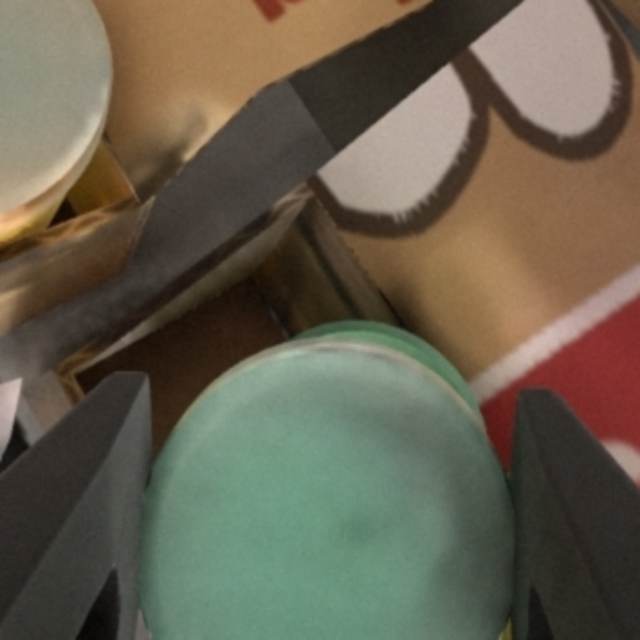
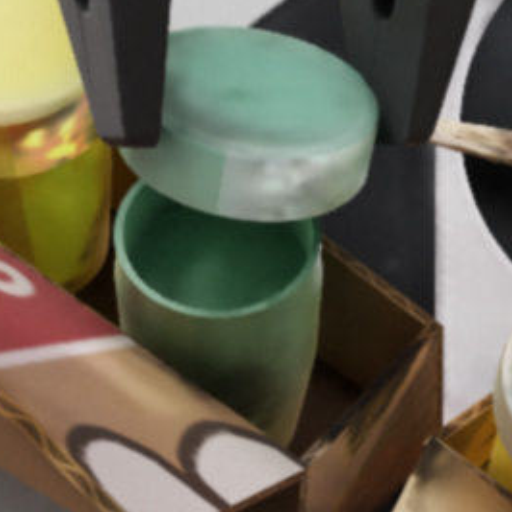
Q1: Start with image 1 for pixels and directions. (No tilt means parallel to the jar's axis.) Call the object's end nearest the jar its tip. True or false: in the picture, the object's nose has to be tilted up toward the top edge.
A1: False
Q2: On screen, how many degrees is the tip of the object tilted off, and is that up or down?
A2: 17°, up
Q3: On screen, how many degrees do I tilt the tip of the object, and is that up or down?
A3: 17°, down
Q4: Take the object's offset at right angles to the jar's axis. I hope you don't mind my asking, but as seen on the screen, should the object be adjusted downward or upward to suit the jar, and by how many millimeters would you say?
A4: Upward, 6 mm
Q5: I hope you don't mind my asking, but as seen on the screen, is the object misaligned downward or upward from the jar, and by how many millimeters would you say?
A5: Downward, 6 mm
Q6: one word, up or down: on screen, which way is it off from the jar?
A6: down
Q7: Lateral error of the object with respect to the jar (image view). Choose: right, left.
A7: Left
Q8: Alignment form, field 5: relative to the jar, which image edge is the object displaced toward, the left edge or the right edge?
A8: Left edge
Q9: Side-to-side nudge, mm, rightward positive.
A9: 5 mm
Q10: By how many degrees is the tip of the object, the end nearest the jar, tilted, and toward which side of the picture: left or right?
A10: 13° to the right
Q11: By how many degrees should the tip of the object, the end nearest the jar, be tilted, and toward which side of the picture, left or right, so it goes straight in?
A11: 13° to the left
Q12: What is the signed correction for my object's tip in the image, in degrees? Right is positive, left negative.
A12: -13°
